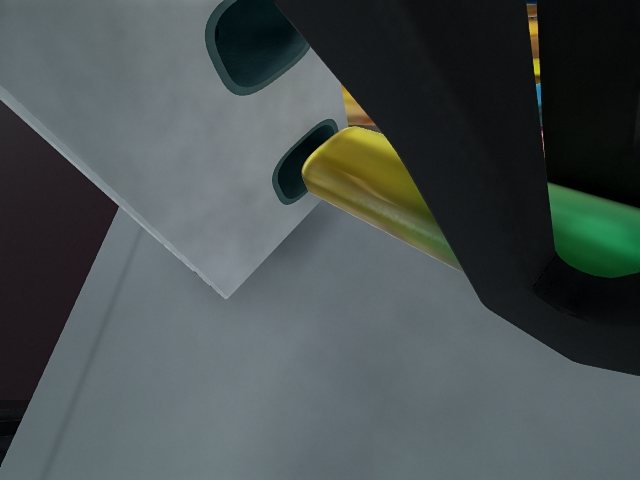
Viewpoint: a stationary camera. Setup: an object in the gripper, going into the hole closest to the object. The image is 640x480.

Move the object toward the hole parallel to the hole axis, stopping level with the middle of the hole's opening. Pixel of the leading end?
[304, 150]
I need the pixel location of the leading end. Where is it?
[328, 157]
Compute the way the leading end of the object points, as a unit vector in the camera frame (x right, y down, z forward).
[-0.69, -0.45, 0.57]
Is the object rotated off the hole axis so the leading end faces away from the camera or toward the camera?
away
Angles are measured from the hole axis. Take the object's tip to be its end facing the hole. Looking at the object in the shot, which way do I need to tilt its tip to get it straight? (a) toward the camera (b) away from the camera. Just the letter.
a
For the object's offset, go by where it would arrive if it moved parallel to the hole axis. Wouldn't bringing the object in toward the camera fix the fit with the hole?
No
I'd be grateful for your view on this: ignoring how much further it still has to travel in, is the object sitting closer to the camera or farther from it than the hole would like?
closer
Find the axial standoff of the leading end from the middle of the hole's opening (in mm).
8.2 mm
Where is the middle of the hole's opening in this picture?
[309, 162]
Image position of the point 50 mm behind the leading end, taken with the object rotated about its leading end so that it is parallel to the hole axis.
[564, 229]
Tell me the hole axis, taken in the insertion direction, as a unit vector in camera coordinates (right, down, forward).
[-0.75, -0.39, 0.53]
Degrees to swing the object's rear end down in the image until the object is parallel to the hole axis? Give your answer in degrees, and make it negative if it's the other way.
-3.5
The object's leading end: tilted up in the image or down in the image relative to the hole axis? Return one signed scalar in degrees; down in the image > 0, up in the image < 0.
-3.5
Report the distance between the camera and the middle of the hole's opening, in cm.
8.4 cm
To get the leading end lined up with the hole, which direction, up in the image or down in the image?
down
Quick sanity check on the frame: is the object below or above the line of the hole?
Above
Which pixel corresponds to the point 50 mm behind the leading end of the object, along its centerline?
[555, 247]
